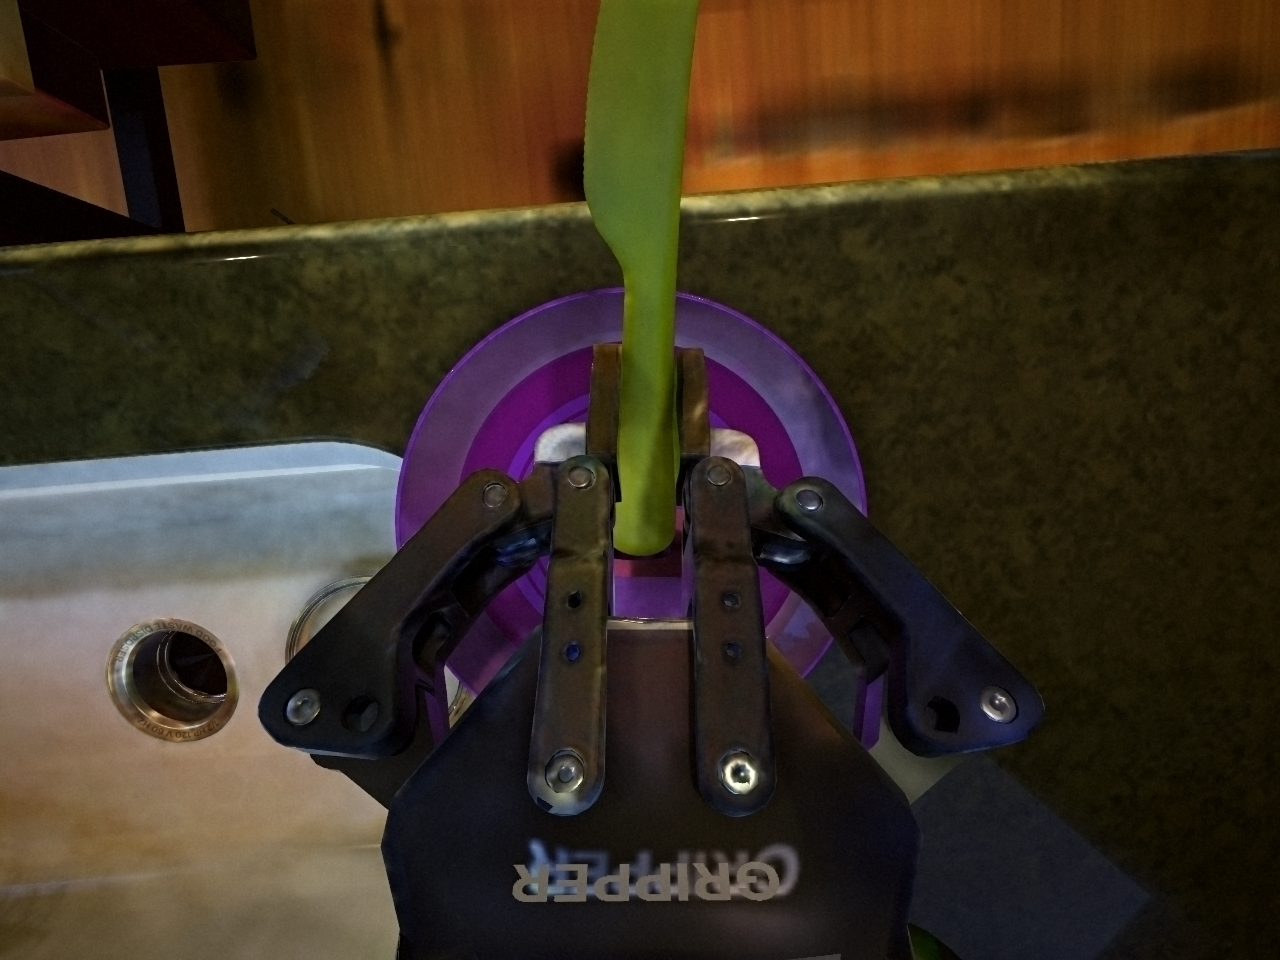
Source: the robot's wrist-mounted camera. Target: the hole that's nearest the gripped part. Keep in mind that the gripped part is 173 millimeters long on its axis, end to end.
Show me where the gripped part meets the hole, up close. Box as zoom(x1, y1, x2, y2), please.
zoom(490, 320, 820, 650)
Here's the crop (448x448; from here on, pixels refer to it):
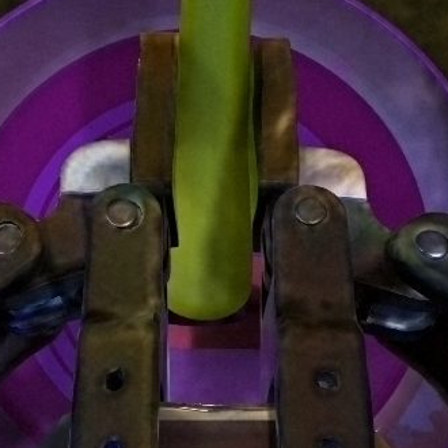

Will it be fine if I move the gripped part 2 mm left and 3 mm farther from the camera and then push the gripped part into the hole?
No. Swing the gripped part's back end 7° closer to the camera, pivoting on its leading end. Then make that move, and slide it straight in.
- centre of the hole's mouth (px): (195, 309)
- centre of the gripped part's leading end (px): (202, 317)
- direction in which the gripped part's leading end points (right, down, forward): [-0.04, 0.84, 0.55]

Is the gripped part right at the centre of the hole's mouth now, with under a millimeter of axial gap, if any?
yes
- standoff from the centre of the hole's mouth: 0 mm
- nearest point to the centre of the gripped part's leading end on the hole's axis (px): (195, 308)
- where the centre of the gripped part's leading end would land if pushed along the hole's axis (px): (202, 317)
